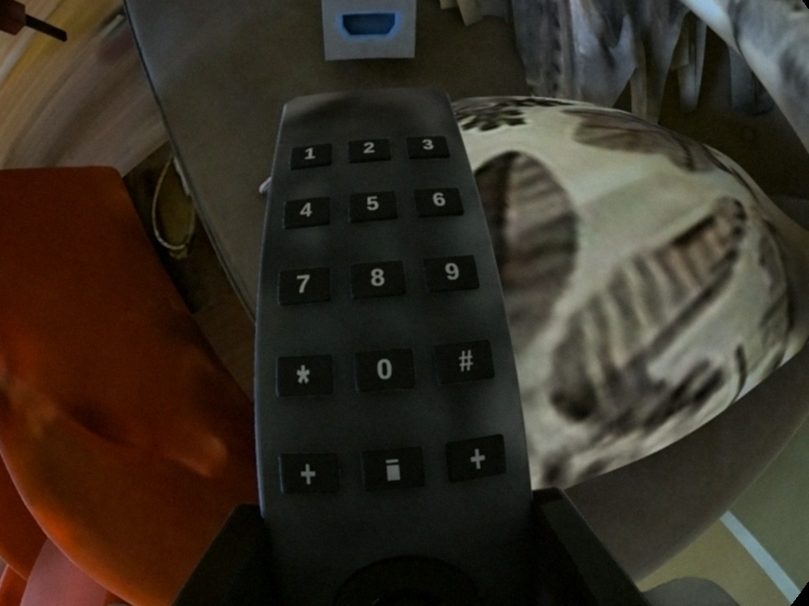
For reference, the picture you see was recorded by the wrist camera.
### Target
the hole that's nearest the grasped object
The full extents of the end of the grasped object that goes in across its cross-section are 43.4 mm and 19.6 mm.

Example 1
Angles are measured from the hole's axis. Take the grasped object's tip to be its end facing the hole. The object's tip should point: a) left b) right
b
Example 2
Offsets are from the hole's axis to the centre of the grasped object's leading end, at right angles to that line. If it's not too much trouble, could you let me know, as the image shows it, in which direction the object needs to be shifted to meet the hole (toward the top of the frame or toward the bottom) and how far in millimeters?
Toward the top of the frame, 6.0 mm
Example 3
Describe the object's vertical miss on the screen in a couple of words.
Too far down
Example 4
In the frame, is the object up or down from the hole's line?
It's down from the line in the frame.
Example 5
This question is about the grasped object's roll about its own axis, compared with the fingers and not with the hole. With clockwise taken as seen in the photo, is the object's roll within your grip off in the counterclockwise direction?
No
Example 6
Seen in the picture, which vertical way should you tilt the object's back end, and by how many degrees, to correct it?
Up, 18°
